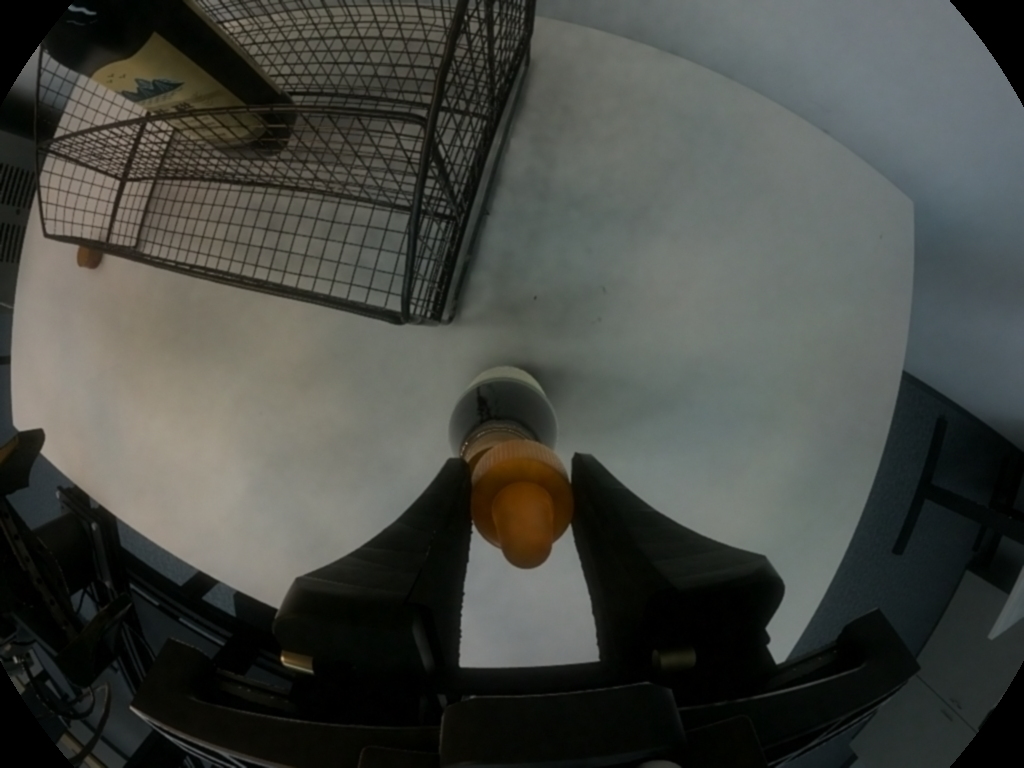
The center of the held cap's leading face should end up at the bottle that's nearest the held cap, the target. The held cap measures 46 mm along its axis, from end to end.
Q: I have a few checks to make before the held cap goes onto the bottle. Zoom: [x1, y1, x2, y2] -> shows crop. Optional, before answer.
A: [410, 400, 630, 620]
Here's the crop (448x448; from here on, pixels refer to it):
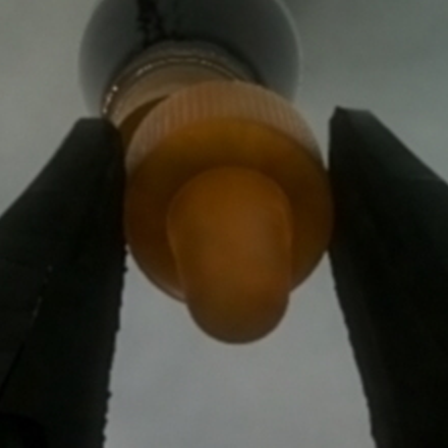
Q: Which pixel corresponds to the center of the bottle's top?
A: [181, 167]
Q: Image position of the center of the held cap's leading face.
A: [223, 174]
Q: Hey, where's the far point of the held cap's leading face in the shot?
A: [222, 261]
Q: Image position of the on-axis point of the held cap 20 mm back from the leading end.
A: [229, 223]
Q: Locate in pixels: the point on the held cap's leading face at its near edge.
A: [224, 79]
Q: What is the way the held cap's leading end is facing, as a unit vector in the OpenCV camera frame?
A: [-0.02, -0.10, 1.00]
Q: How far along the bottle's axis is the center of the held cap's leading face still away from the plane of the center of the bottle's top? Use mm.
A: 3.9 mm
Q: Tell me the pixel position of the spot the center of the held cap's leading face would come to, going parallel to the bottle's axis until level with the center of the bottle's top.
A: [223, 165]
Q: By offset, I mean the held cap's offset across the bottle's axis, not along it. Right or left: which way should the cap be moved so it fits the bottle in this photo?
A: left
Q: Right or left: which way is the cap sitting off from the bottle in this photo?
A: right
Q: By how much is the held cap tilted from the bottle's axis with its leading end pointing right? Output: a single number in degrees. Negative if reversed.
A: -1
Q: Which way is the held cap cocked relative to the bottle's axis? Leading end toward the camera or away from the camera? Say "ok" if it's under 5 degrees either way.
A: ok
